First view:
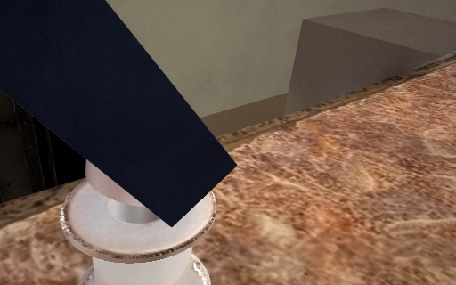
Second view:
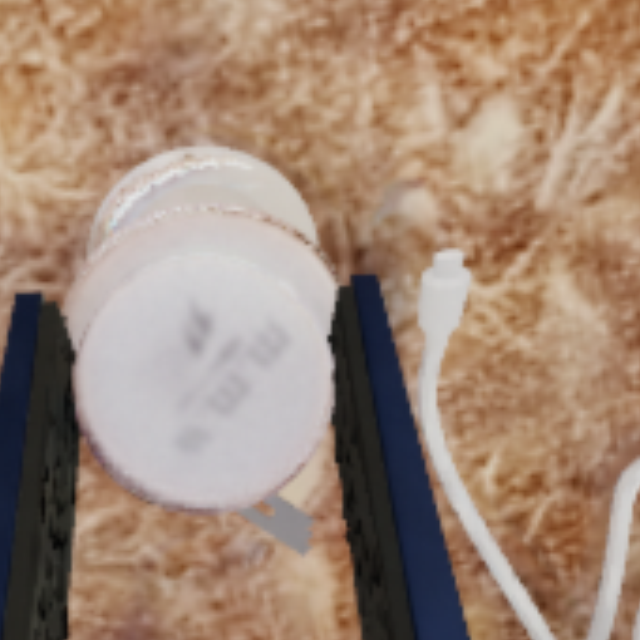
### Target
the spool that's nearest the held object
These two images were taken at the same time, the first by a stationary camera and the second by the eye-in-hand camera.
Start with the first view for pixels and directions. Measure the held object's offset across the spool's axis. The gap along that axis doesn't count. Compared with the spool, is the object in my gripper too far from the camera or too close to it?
It's too far from the camera.
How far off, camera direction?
1.4 mm too far from the camera.
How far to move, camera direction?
1.4 mm toward the camera.
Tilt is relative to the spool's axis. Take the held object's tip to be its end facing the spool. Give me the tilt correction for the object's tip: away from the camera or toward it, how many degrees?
Away from the camera, 4.5°
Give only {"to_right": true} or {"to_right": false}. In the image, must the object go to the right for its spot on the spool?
{"to_right": false}
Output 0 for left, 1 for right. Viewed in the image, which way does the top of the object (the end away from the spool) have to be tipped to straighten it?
0
